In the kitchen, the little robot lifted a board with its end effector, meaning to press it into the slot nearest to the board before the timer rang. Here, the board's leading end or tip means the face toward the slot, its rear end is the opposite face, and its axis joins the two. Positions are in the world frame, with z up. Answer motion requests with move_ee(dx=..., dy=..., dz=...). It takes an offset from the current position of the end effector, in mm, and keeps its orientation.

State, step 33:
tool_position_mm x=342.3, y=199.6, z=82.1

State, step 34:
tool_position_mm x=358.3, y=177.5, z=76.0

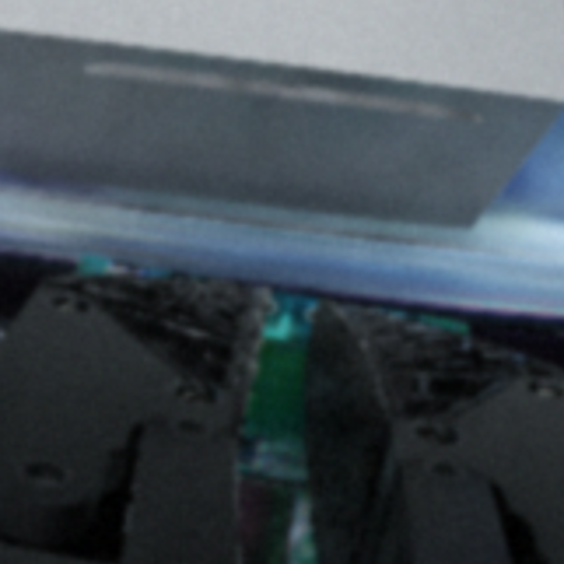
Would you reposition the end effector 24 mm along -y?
move_ee(dx=0.0, dy=-24.0, dz=0.0)
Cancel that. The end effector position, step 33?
x=342.3, y=199.6, z=82.1
